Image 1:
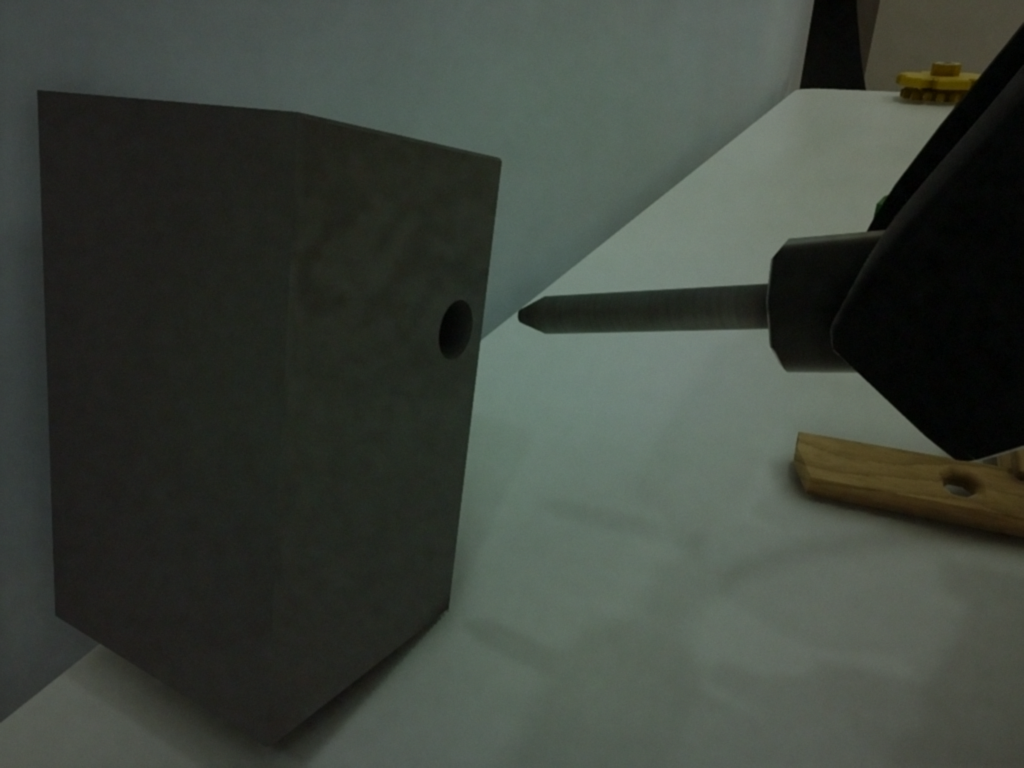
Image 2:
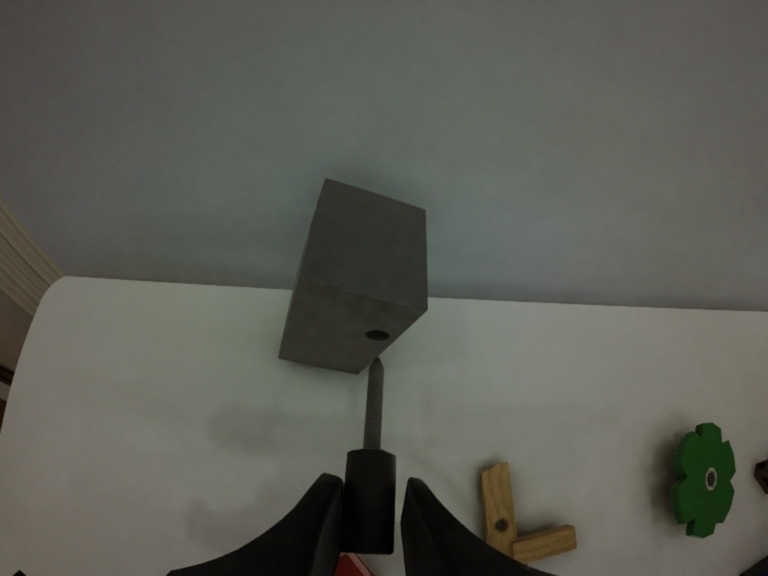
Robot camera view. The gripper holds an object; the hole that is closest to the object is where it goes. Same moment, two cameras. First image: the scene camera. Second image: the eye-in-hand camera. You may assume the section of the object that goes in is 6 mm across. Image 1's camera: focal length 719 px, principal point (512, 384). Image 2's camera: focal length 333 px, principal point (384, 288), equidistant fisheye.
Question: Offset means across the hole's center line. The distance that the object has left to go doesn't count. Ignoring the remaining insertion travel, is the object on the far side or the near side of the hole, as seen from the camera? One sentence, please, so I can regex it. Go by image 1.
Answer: It is on the near side.

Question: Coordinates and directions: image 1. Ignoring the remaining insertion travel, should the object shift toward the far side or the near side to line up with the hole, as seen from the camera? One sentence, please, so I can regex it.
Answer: It should shift toward the far side.

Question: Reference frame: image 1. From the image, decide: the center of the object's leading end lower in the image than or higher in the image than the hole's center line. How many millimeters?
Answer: 5 mm higher

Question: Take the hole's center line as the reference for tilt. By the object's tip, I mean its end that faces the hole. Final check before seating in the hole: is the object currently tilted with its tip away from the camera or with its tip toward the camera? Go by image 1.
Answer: It is tilted with its tip 6° away from the camera.

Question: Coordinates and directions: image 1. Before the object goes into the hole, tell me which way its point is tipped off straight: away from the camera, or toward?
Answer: Away

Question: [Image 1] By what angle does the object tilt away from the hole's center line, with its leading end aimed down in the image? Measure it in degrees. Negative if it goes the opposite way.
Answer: 12

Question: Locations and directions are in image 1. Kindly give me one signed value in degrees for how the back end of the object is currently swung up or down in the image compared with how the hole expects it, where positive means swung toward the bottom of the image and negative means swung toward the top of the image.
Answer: -12°
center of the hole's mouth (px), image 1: (456, 330)
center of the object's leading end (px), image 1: (519, 316)
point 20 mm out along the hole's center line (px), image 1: (561, 354)
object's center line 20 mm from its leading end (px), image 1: (636, 311)
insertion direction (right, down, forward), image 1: [-0.87, -0.23, 0.44]
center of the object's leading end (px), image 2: (377, 358)
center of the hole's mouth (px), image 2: (377, 335)
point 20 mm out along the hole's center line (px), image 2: (374, 380)
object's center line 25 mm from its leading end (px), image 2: (373, 415)
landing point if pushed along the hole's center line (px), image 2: (379, 330)
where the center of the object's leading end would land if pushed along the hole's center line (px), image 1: (456, 302)

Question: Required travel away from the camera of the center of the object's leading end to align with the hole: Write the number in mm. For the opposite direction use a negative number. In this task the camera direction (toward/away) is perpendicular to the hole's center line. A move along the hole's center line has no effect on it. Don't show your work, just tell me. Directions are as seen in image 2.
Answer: 5

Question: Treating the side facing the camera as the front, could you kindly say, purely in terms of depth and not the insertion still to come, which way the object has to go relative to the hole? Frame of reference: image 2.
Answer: Toward the back
